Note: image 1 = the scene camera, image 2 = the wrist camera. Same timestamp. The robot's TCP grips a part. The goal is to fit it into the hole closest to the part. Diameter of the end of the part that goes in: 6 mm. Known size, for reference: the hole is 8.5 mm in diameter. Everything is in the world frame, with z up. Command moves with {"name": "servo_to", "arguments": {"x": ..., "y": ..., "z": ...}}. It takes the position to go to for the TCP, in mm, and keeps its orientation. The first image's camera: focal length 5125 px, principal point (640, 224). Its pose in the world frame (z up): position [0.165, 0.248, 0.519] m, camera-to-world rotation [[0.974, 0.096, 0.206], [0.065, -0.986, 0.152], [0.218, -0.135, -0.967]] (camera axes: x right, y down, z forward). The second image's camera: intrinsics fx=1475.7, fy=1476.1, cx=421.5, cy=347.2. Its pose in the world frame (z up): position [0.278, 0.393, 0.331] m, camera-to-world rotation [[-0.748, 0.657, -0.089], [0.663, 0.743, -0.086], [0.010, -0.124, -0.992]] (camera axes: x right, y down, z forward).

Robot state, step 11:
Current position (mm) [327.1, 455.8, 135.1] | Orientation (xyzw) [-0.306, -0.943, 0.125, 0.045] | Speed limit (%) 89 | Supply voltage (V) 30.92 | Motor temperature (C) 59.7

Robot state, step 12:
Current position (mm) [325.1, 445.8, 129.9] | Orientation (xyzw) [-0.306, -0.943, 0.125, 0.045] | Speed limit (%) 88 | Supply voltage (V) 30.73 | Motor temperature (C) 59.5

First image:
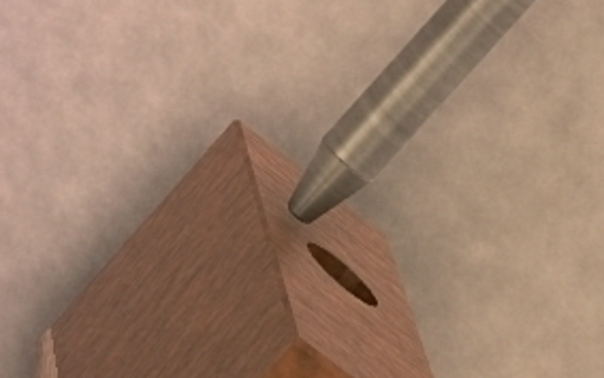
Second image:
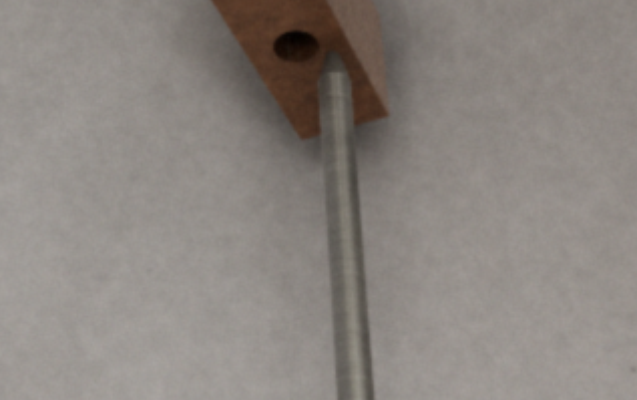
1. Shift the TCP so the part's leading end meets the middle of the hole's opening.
{"name": "servo_to", "arguments": {"x": 329.4, "y": 440.6, "z": 131.4}}
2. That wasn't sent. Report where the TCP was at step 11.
[327.1, 455.8, 135.1]
